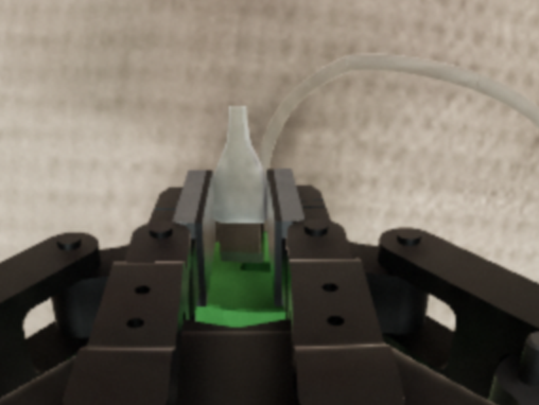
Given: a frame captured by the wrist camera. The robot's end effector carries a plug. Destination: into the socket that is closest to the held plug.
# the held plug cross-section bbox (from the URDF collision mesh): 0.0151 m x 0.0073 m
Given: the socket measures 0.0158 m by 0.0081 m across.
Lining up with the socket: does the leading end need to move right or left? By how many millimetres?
7.3 mm right

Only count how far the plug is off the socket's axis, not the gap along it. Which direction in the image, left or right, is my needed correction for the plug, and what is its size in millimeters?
Right, 7.3 mm

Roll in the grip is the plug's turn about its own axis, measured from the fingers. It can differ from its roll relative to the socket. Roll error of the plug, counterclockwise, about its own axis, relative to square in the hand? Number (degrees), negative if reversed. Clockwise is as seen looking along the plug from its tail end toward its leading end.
-13.5

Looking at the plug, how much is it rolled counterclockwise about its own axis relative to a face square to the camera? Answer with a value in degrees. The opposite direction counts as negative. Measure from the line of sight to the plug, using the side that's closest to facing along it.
-14.5
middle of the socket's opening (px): (268, 266)
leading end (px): (242, 260)
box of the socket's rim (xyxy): [240, 261, 296, 272]
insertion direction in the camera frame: [0.03, 1.00, 0.06]
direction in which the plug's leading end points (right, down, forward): [0.03, 1.00, 0.03]
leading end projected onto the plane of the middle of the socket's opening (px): (242, 267)
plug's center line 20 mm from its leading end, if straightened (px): (240, 193)
